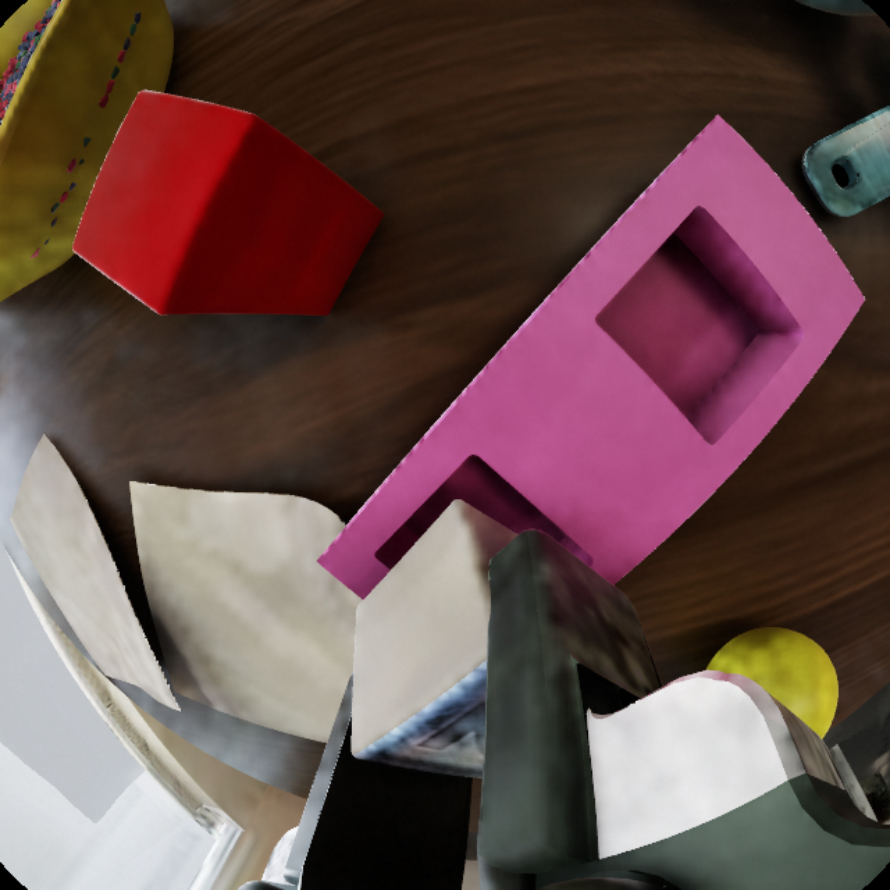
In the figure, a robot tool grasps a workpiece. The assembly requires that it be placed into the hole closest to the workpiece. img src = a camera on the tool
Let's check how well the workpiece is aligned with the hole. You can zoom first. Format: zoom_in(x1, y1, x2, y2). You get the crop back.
zoom_in(230, 310, 710, 790)
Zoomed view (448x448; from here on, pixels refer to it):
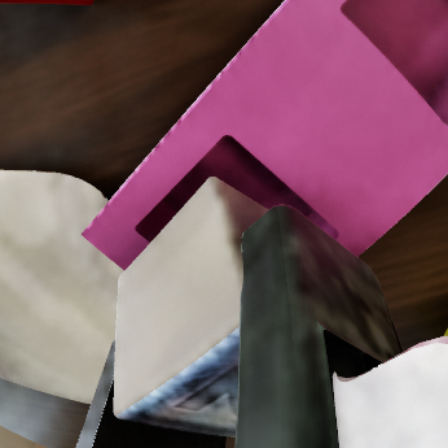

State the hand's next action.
Tilt the workpiece's rear end 18° to the left and 6° toward the viewer, pivoting on its leading end. Roll it 2° clockwise, as seen from its rear end. Shift the workpiece 1.2 mm to the right and 2.0 mm toward the viewer. Then push it straight in.
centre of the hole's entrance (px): (235, 233)
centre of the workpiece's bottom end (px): (223, 261)
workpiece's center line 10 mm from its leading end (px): (235, 302)
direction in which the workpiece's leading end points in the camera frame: [-0.14, -0.39, 0.91]
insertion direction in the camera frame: [0.16, -0.26, 0.95]
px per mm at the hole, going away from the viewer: 4.3
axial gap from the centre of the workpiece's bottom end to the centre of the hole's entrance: 7.1 mm
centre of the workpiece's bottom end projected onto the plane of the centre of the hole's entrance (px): (227, 241)
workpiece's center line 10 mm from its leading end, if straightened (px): (217, 296)
